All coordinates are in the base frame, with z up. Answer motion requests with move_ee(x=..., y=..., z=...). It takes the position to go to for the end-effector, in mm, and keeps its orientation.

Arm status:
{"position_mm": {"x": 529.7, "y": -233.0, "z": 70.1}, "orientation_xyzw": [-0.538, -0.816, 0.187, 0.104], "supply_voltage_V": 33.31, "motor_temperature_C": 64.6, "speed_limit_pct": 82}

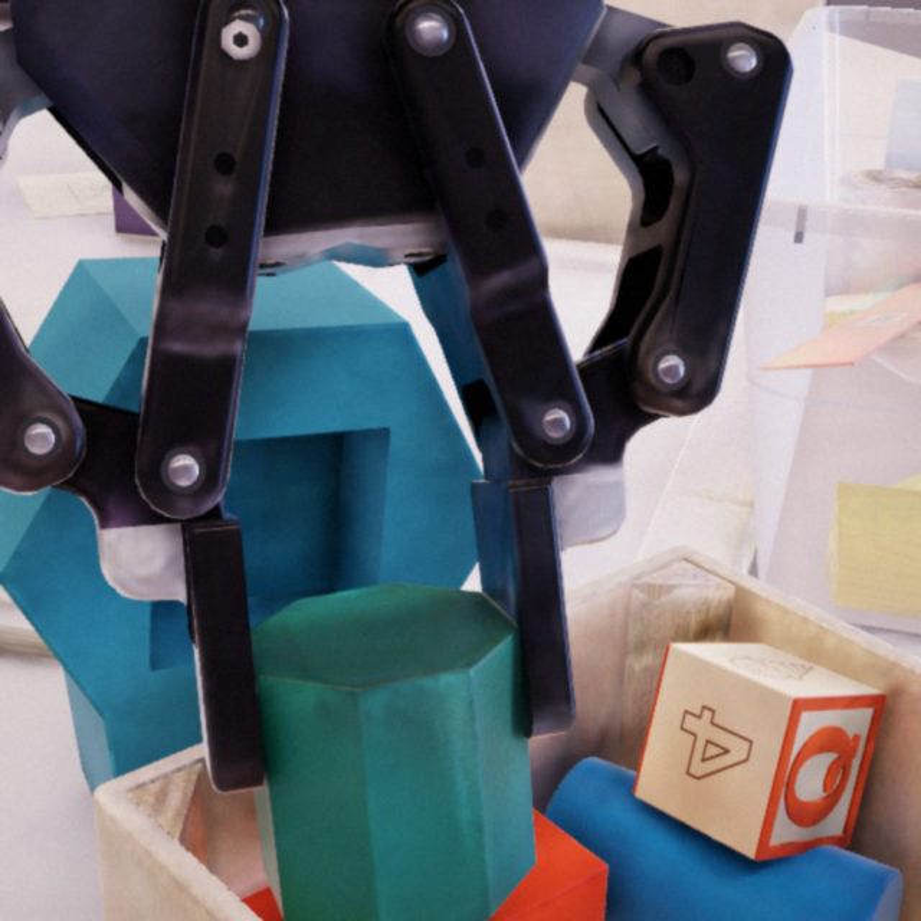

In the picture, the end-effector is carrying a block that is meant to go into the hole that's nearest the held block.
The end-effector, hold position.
move_ee(x=529.7, y=-233.0, z=70.1)

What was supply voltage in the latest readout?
33.31 V
